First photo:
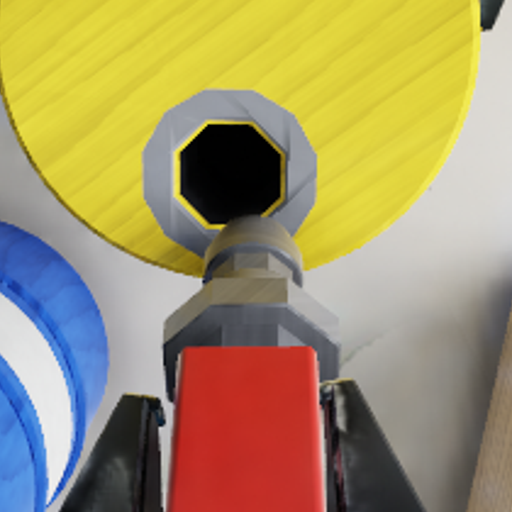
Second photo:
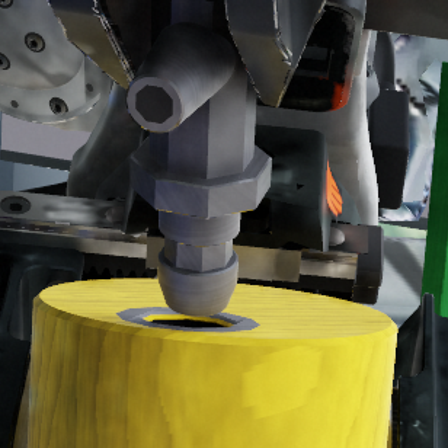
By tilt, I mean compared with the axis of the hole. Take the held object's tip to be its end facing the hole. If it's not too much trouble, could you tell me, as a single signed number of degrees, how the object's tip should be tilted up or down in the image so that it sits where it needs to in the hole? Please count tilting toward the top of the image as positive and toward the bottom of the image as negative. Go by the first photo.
-20°

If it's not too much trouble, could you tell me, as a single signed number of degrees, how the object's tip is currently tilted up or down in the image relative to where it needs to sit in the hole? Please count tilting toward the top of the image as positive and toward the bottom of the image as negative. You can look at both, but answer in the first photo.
+20°

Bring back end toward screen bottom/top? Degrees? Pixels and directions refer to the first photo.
Toward screen top, 20°

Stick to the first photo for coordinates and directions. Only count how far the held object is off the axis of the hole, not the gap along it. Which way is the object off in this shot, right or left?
It's off to the right.

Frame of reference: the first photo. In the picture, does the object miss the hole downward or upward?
It misses downward in the picture.

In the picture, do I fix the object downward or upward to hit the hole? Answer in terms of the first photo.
Fix it upward in the picture.

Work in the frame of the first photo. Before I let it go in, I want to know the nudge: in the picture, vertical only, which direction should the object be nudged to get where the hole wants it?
Up

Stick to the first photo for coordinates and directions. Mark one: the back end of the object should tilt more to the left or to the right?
left

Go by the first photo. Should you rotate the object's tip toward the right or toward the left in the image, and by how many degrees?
Toward the right, 5°
